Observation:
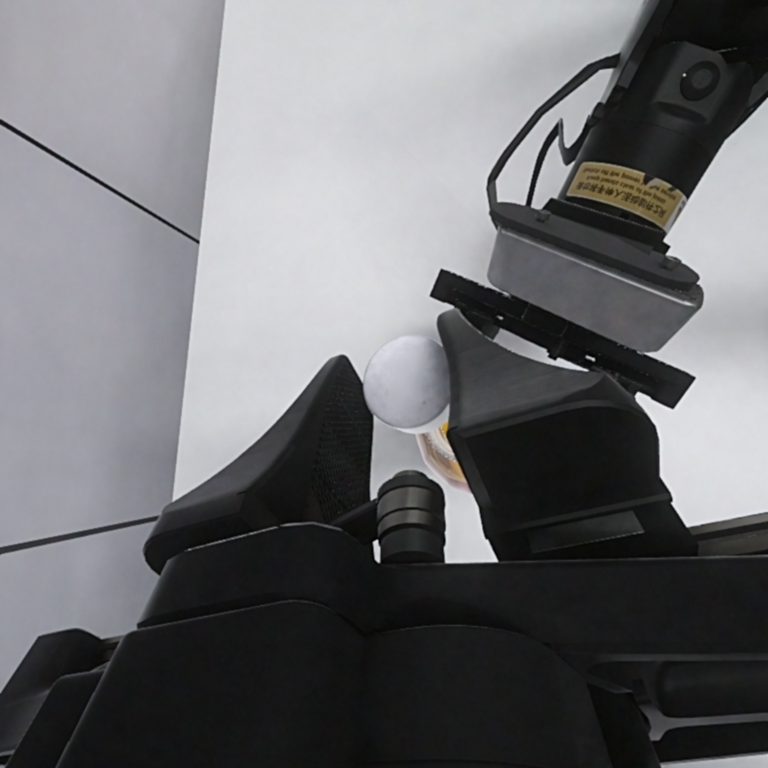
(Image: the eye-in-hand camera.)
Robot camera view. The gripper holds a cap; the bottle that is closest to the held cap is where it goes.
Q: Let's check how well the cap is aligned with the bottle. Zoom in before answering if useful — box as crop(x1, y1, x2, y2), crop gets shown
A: crop(290, 250, 530, 490)
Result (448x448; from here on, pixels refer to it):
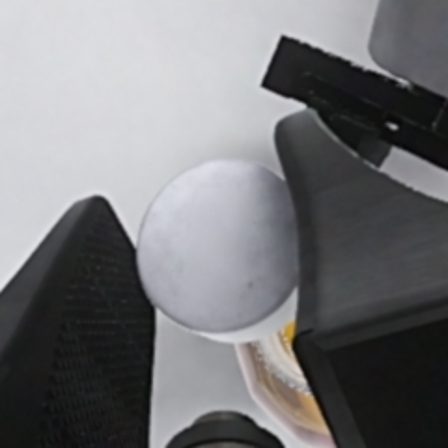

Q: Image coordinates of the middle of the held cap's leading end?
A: [238, 259]

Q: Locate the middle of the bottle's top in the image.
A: [317, 319]

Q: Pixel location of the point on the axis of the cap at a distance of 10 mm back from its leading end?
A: [221, 245]

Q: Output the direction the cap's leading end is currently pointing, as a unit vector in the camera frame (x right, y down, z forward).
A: [0.37, 0.24, 0.90]

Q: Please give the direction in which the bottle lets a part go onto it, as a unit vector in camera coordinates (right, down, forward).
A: [0.34, 0.14, 0.93]

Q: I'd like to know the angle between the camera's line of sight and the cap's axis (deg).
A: 22

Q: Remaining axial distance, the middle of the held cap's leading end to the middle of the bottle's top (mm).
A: Hard to tell when looking along the axis: roughly 0 to 14 mm. A side view would settle it.

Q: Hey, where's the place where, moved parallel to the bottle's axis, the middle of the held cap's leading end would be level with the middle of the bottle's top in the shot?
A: [248, 263]

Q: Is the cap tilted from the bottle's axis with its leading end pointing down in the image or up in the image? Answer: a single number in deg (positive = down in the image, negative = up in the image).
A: 6

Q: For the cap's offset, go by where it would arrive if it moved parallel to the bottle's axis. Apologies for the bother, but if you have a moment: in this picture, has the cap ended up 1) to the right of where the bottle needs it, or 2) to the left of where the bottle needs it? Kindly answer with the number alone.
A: 2

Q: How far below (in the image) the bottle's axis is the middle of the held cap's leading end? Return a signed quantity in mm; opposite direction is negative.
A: -10.7

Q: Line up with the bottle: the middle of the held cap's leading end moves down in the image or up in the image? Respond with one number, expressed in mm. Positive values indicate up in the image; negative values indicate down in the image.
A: -10.7
